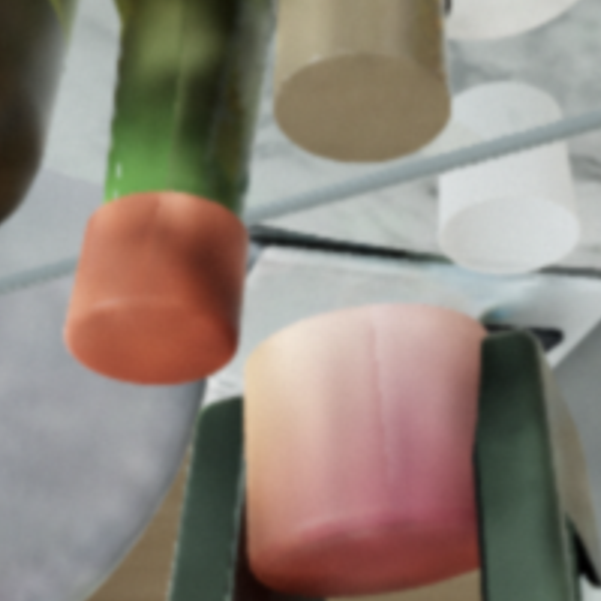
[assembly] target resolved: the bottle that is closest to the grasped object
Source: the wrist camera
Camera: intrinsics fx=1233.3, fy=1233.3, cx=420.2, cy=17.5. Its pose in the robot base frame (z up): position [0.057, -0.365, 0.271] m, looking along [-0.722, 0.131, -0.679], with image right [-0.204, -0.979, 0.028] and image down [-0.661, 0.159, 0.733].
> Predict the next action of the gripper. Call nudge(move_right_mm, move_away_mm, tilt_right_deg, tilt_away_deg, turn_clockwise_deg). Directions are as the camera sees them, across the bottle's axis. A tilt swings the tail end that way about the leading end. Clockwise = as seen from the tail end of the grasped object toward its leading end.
nudge(-0.7, 0.3, -6, -4, 0)

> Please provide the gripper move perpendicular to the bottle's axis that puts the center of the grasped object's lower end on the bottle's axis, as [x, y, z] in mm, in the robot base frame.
[-0.1, 0.7, 0.0]

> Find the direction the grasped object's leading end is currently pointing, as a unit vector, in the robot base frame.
[0.10, 0.09, -0.99]

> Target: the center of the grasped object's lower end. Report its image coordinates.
[367, 358]

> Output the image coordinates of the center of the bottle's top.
[362, 111]

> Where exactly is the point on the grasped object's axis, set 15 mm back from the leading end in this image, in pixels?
[385, 511]

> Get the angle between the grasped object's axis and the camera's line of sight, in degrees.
67°

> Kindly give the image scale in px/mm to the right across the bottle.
8.5

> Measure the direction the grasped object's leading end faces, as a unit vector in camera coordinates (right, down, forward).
[-0.14, -0.78, 0.61]

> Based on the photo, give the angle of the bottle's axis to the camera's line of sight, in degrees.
52°

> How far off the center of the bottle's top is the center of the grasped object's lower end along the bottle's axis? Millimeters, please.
31.8 mm

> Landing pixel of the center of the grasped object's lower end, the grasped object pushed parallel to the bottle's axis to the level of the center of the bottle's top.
[368, 110]

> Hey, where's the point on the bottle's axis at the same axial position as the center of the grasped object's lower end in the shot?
[361, 360]
